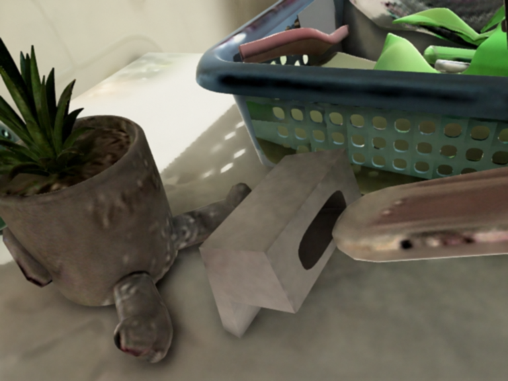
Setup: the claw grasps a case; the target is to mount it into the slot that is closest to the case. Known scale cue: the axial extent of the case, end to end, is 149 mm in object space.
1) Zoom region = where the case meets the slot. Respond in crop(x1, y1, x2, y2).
crop(208, 81, 508, 381)
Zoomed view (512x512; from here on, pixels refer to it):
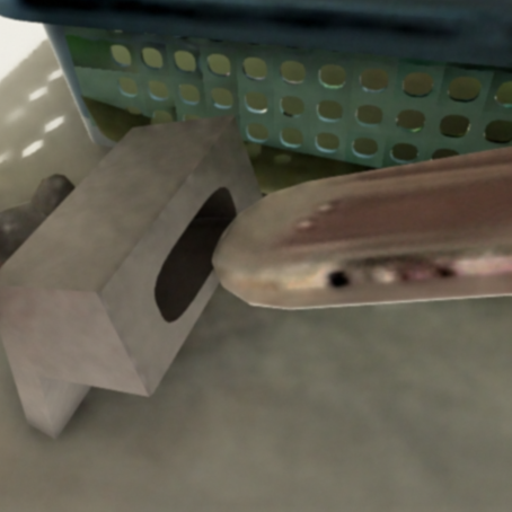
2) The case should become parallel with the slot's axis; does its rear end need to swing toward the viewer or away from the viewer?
toward
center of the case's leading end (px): [219, 250]
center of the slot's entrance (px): [199, 250]
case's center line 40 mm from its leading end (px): [438, 223]
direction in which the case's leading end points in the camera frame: [-0.81, 0.17, 0.57]
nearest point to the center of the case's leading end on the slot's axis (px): [219, 250]
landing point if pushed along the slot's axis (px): [199, 249]
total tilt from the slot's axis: 9 degrees
